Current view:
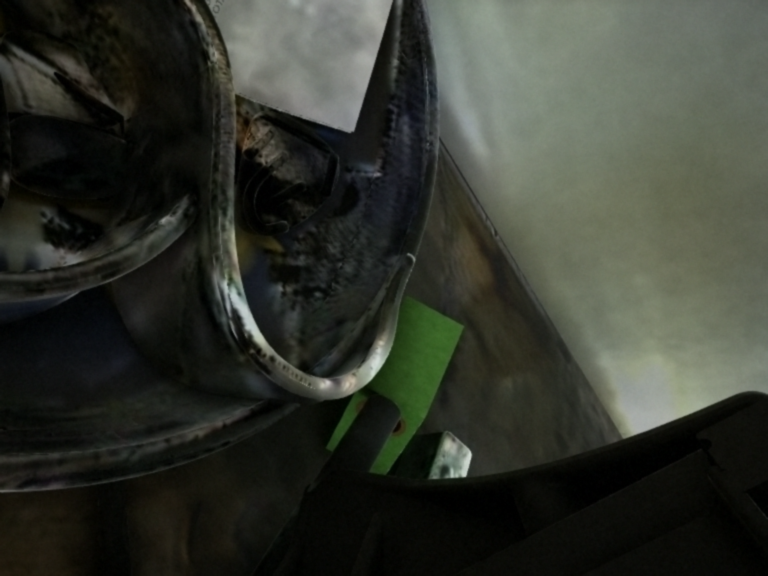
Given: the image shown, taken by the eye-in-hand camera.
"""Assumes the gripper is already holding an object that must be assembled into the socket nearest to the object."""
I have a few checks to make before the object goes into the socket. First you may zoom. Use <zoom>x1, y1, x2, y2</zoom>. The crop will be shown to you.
<zoom>300, 330, 460, 490</zoom>
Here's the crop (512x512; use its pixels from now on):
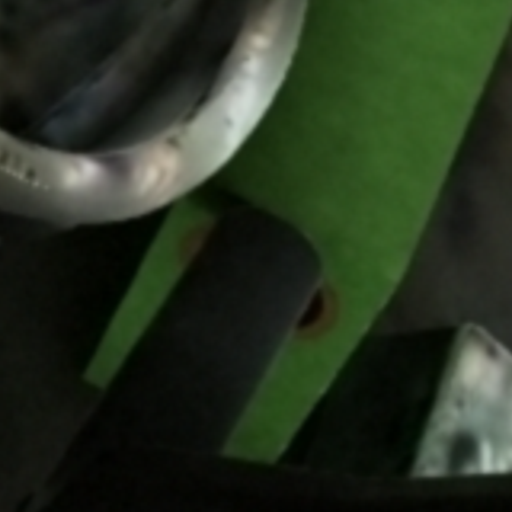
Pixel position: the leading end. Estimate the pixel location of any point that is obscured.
(277, 238)
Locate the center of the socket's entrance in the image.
(258, 281)
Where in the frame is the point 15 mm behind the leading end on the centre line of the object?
(204, 357)
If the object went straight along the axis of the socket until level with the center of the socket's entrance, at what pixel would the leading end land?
(281, 228)
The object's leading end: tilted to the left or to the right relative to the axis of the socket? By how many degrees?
4 degrees right
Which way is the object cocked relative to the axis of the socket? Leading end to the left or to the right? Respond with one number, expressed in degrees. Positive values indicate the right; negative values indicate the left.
4
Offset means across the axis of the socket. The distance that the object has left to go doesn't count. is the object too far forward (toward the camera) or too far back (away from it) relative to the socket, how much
too far forward, 9 mm
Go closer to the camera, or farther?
Farther.
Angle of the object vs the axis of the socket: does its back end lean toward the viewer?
No
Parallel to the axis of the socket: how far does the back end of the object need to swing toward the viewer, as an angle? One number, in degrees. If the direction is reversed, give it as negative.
4
